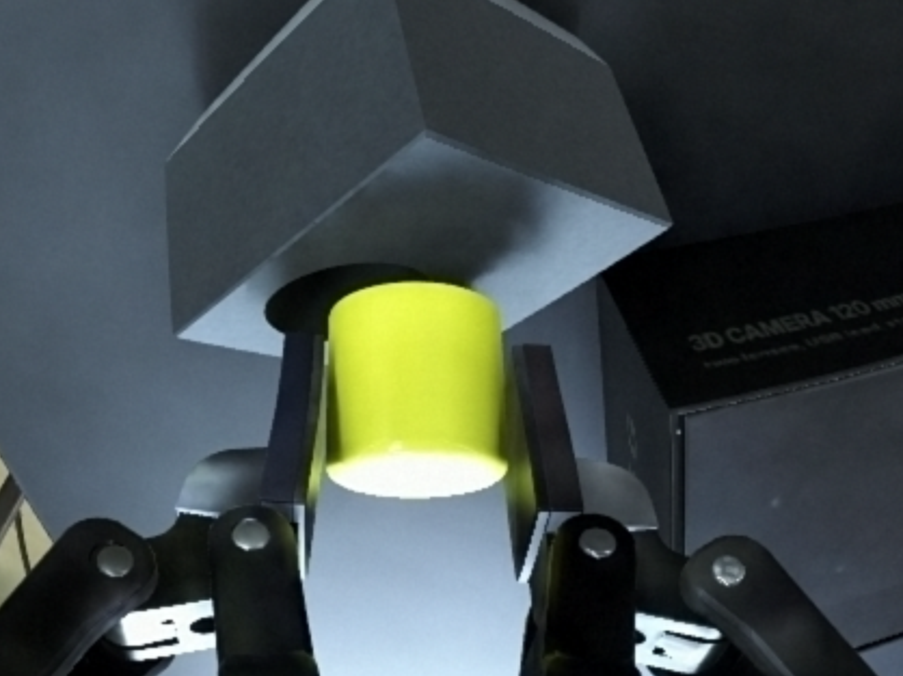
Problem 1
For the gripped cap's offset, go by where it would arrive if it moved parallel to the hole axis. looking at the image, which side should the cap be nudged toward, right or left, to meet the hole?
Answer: left
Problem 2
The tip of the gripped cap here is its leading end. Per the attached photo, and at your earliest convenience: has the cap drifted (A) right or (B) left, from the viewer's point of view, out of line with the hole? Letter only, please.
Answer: A
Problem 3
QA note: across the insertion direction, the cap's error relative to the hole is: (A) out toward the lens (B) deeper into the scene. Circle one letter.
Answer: A
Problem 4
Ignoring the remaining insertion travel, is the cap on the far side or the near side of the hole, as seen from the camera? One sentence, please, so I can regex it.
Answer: It is on the near side.
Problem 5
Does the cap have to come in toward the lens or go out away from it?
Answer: out
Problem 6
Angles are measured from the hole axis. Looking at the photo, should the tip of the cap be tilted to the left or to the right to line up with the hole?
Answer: To the left.
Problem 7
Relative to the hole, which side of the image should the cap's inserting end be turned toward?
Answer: Left
